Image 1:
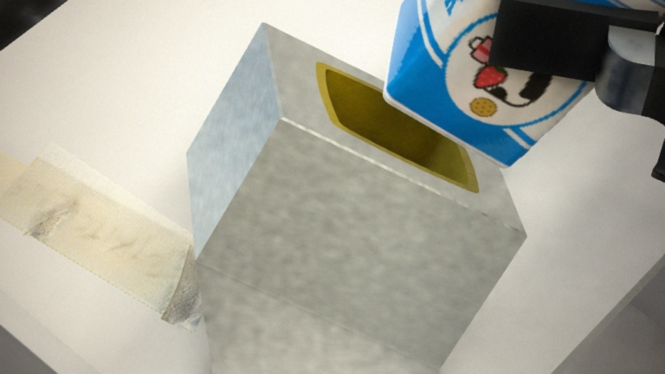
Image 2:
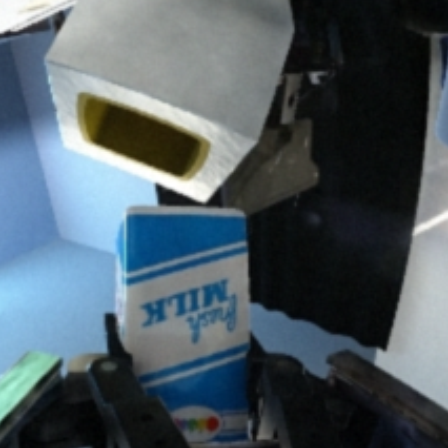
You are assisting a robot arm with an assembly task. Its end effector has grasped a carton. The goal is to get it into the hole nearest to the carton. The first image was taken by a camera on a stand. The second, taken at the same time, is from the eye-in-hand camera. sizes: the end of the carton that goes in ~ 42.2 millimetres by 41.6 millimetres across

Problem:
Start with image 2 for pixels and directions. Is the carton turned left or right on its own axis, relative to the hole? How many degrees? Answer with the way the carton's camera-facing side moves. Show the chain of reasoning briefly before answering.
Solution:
Across its leading end, its midline runs from (120, 220) to (227, 223)
Matched to the hole, that would run from (120, 220) to (228, 222)
So it's rolled about 2° right
=> Right, 2°

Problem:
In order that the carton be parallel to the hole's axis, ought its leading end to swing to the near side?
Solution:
Yes

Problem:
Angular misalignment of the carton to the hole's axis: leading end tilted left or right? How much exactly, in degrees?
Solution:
Left, 23°

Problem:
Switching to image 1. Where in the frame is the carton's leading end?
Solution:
(450, 89)

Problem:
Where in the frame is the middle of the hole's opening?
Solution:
(396, 126)

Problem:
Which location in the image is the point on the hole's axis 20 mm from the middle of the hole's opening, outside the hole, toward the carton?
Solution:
(433, 65)

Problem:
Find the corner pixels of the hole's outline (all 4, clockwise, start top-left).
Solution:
(320, 63), (451, 126), (475, 191), (336, 125)

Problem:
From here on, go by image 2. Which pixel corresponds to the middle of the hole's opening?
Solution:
(139, 140)

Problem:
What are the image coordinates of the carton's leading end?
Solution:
(175, 221)

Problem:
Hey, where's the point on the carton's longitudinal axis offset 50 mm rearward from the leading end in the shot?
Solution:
(178, 367)

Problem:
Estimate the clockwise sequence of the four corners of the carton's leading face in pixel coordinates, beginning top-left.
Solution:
(125, 203), (246, 207), (213, 235), (116, 233)

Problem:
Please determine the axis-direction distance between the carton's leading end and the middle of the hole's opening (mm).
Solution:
22.8 mm

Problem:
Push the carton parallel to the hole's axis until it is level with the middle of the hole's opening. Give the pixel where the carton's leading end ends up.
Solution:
(197, 164)

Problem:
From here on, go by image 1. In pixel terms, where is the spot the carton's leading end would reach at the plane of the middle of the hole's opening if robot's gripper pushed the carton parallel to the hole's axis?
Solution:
(406, 160)

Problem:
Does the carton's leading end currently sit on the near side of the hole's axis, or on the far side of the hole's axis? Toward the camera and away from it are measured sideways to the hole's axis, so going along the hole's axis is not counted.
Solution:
Near side

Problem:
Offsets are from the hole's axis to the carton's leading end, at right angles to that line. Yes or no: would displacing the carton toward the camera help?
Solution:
No
